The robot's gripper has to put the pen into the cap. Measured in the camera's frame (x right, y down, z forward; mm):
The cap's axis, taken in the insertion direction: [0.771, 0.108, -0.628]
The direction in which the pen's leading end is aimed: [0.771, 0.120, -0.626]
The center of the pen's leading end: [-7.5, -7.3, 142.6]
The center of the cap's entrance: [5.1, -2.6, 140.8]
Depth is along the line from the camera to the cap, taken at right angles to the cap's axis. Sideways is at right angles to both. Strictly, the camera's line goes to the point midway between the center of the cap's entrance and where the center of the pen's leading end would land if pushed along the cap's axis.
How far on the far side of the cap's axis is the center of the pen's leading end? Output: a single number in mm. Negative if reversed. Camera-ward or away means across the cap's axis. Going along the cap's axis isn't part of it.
-6.7

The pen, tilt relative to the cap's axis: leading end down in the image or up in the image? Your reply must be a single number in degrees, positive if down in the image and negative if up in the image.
1

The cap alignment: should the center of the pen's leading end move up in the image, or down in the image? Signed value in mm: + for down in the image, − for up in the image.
3.1
